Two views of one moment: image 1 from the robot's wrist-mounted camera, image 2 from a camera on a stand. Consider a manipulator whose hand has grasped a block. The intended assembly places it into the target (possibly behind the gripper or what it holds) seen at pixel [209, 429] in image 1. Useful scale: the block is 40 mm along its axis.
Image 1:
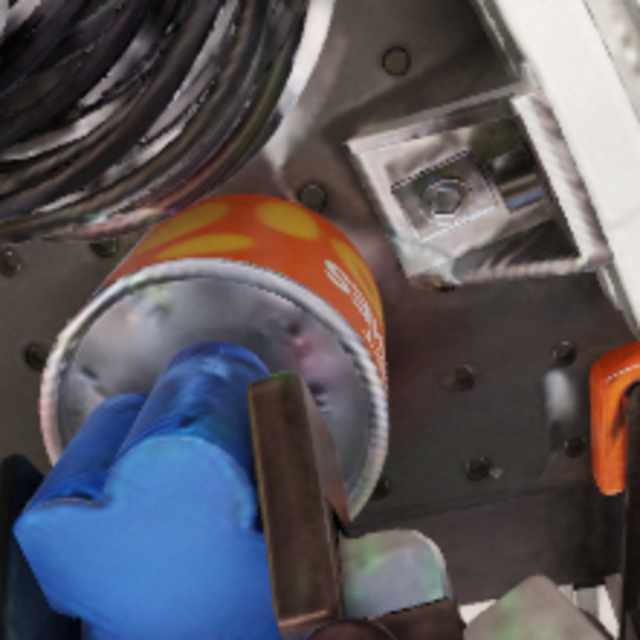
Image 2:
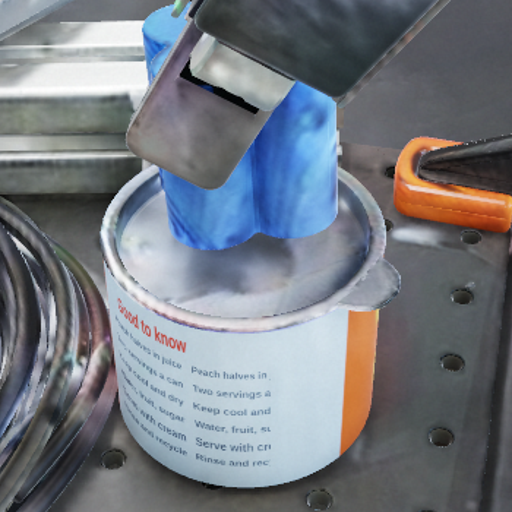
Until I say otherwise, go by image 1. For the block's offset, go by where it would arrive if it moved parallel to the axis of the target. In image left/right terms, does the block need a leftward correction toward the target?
Yes
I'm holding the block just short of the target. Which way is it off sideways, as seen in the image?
Right.
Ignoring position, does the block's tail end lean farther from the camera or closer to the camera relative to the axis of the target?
closer
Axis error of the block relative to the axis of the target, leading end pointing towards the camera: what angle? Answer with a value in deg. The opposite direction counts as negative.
-5
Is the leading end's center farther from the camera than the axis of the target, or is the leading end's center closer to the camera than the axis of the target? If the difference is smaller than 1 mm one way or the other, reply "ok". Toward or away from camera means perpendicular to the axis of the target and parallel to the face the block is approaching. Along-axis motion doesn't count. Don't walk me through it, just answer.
ok
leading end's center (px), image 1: (205, 458)
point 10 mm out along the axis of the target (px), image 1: (200, 455)
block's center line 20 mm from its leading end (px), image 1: (187, 512)
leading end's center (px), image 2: (246, 195)
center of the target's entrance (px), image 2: (242, 228)
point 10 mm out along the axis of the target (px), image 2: (242, 194)
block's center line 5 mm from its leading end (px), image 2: (245, 176)
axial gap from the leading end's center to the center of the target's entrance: 9.5 mm
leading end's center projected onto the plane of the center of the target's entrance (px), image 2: (246, 227)
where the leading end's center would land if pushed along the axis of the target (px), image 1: (213, 433)
